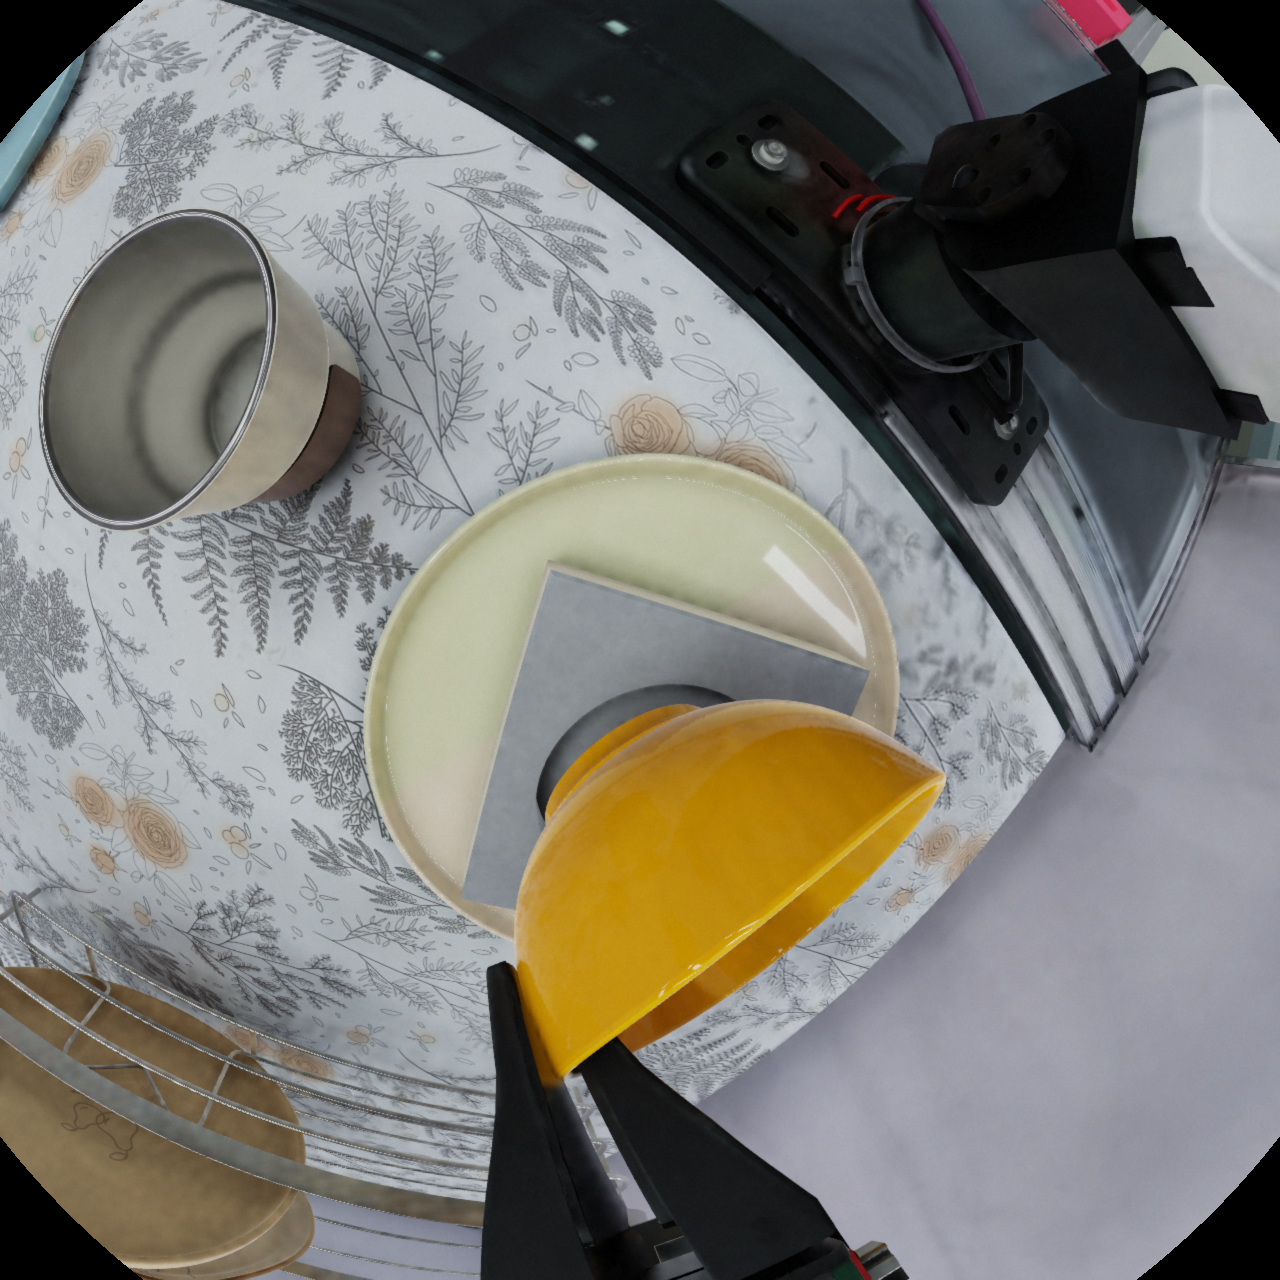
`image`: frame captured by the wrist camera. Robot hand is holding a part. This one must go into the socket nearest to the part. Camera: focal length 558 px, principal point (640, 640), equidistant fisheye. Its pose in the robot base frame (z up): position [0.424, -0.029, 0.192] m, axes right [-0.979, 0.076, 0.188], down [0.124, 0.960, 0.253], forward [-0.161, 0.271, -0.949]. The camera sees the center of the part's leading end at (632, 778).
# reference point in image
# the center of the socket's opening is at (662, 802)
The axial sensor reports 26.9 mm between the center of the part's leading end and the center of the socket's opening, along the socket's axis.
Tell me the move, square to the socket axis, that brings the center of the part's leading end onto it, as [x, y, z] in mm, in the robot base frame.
[-12.9, 26.8, 0.0]
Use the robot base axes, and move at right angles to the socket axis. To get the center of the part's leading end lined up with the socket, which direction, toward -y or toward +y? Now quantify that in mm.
+y, 27 mm
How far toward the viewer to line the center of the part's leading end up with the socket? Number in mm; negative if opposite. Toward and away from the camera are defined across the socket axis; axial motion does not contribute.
-29
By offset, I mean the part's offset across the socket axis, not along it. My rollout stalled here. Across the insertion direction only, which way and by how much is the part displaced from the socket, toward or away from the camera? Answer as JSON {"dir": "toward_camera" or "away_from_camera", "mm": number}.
{"dir": "toward_camera", "mm": 29}
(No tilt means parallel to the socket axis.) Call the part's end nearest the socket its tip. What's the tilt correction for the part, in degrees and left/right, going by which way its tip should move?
14° right
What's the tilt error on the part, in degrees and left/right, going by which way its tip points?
14° left
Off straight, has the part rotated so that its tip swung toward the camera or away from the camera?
Toward the camera
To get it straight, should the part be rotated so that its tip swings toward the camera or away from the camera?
Away from the camera
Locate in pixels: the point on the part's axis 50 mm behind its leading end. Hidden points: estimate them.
(749, 924)
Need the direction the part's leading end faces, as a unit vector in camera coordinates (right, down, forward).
[-0.55, -0.58, 0.60]
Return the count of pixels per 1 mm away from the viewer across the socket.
2.4
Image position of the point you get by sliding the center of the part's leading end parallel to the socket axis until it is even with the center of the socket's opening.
(617, 737)
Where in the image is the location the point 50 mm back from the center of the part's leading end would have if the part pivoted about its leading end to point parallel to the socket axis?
(678, 898)
